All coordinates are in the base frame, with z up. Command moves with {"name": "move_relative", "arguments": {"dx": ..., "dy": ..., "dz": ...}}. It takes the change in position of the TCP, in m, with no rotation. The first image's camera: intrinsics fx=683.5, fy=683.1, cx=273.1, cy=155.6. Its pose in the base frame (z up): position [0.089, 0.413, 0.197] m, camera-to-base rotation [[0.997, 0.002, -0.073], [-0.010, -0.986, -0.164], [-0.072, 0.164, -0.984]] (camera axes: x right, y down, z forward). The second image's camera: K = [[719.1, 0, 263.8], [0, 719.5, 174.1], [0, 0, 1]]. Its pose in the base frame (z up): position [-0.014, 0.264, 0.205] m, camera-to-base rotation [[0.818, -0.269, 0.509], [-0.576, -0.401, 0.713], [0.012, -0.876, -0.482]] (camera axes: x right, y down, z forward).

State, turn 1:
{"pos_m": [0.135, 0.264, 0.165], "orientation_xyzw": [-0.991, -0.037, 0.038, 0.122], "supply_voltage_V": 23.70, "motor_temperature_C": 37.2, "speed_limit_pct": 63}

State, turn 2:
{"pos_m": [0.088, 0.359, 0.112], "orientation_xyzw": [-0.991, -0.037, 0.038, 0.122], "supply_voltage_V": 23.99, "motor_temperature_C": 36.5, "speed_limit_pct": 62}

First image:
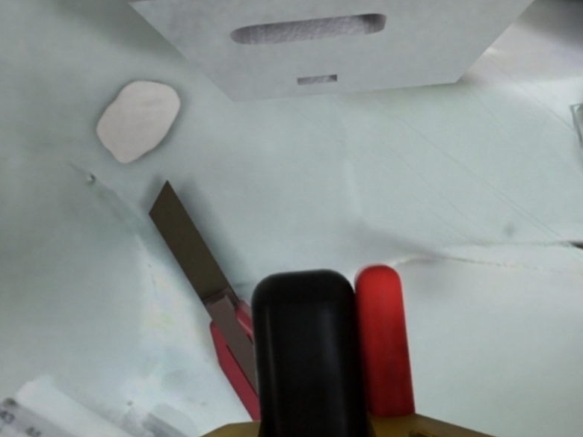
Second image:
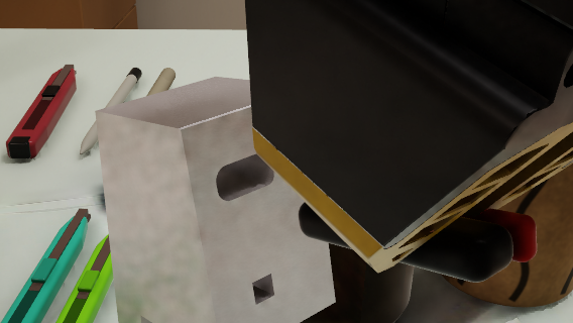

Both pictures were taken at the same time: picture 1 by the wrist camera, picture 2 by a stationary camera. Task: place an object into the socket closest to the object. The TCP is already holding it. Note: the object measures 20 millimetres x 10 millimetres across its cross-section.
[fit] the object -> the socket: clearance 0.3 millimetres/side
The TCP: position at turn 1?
[0.135, 0.264, 0.165]
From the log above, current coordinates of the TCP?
[0.088, 0.359, 0.112]
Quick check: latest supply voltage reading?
23.99 V
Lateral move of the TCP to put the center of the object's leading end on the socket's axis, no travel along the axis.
{"name": "move_relative", "arguments": {"dx": 0.000, "dy": 0.001, "dz": 0.003}}
